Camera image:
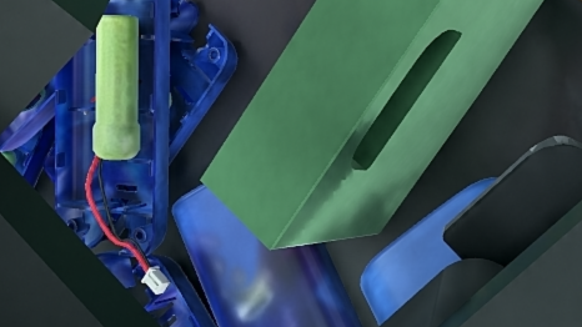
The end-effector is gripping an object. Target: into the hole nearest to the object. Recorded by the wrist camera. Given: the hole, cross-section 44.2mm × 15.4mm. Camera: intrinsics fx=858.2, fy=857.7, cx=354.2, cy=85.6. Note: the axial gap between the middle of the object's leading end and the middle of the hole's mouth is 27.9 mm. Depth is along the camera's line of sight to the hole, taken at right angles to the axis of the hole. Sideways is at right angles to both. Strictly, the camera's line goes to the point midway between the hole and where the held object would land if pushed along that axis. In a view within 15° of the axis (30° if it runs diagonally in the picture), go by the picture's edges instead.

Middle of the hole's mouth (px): [402, 101]
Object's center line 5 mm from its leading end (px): [439, 244]
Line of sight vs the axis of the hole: 68 degrees
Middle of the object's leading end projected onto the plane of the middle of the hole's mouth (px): [346, 155]

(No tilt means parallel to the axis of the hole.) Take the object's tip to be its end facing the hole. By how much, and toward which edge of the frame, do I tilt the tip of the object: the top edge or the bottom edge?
13° toward the bottom edge

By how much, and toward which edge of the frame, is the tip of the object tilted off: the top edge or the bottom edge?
13° toward the top edge

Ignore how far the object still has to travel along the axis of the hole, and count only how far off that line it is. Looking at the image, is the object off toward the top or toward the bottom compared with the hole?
It's off toward the bottom of the image.

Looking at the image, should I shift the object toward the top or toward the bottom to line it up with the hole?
Shift it toward the top of the image.

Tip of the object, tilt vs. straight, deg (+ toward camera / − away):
-23°

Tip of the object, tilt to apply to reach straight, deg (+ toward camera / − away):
23°

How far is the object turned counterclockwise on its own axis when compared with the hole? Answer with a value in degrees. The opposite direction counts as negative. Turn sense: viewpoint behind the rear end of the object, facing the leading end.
-16

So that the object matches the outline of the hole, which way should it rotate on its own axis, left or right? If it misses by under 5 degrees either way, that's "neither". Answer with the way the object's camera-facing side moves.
Left

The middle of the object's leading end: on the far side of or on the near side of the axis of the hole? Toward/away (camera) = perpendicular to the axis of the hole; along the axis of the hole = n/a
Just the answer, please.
Near side

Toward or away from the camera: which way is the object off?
Toward the camera
